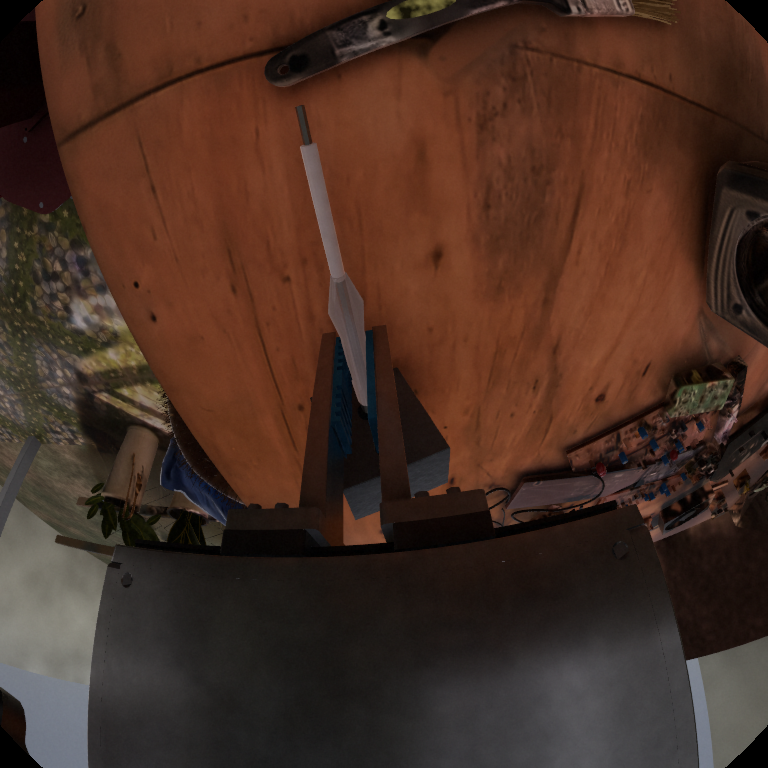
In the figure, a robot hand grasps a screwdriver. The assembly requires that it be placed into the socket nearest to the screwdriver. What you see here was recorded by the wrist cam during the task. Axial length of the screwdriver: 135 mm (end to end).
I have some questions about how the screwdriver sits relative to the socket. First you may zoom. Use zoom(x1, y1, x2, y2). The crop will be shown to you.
zoom(310, 350, 420, 460)
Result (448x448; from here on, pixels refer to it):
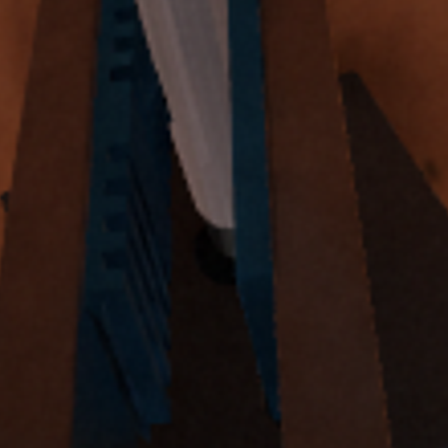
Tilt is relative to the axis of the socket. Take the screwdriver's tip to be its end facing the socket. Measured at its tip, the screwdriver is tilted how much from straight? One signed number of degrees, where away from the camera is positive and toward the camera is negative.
+5.5°
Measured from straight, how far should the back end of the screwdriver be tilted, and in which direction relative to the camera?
5.5°, away from the camera
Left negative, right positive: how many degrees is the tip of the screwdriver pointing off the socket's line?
1.6°
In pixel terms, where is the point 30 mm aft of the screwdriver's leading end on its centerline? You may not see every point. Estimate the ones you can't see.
[205, 66]
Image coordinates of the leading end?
[246, 232]
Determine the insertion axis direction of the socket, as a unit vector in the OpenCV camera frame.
[0.11, 0.71, 0.70]
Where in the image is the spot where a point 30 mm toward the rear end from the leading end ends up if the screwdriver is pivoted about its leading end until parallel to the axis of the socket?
[209, 46]
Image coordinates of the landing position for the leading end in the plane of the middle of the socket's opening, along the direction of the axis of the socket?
[249, 247]
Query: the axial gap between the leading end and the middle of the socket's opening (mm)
2.8 mm
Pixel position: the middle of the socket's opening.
[244, 245]
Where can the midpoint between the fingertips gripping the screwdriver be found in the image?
[197, 3]
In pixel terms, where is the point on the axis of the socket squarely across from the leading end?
[241, 230]
